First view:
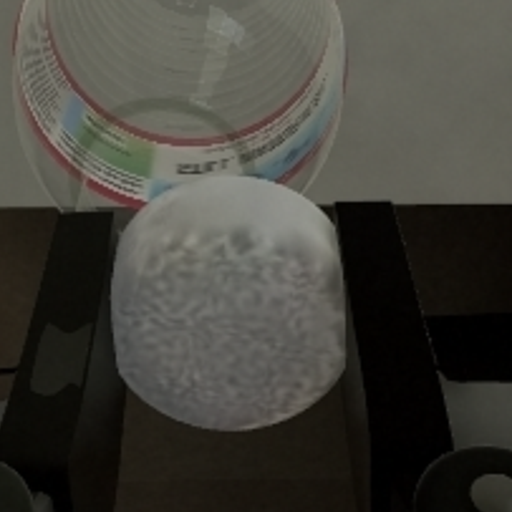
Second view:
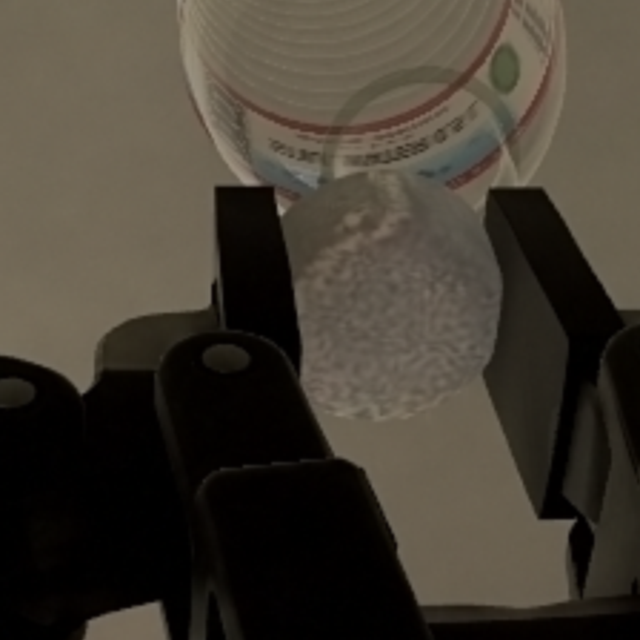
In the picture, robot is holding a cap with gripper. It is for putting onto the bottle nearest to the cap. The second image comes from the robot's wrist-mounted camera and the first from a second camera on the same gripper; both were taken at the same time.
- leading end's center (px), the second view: (374, 274)
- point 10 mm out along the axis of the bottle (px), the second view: (449, 235)
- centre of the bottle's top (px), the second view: (435, 198)
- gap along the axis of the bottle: 17 mm
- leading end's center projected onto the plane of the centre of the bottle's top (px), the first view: (231, 208)
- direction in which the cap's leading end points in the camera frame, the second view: [-0.02, -0.39, 0.92]
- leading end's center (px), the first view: (230, 278)
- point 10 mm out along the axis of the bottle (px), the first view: (151, 261)
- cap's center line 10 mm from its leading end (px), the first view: (230, 329)
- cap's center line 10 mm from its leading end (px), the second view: (386, 320)
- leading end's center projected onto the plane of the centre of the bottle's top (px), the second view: (356, 209)
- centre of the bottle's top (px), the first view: (157, 221)
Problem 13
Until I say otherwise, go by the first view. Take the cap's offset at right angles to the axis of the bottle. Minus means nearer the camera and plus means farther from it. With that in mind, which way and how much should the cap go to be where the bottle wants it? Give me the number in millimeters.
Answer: +3 mm
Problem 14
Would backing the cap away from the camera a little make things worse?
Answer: No
